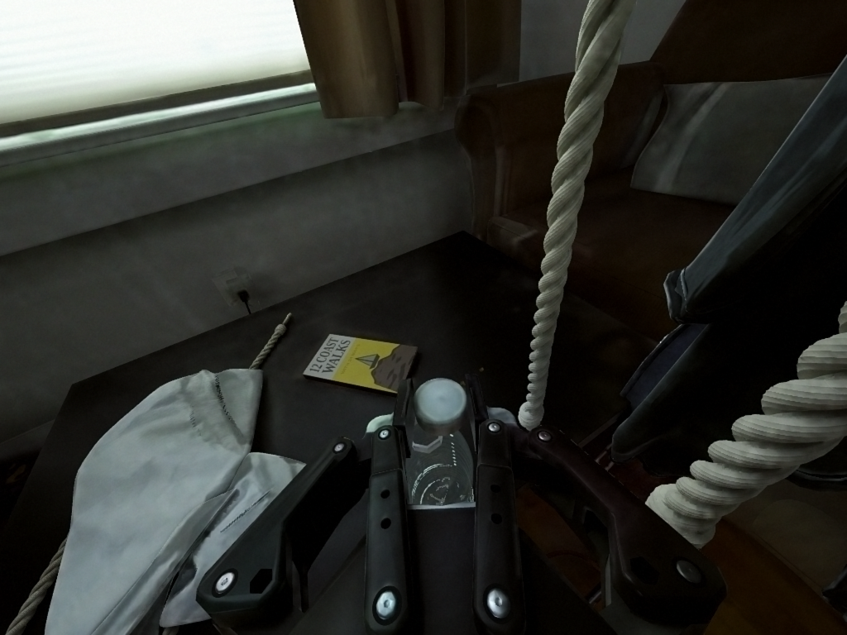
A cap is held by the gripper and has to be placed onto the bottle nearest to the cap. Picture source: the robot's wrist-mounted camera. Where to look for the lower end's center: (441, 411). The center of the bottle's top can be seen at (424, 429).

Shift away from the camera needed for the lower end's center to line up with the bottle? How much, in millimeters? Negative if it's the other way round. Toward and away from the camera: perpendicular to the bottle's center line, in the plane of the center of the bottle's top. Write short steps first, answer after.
Lower end at (441, 411), bottle at (424, 429)
Gap along the axis ≈ 28.2 mm
Pushed straight on, it lands at (444, 433)
Its miss has a component of 8.4 px nearer to the camera
Scale that way ≈ 1.54 px/mm
Offset = 8.4 / 1.54 = 5.5 mm
So: 5.5
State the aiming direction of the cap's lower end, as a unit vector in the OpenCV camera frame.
[0.13, 0.77, 0.63]
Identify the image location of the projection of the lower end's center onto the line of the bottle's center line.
(418, 407)
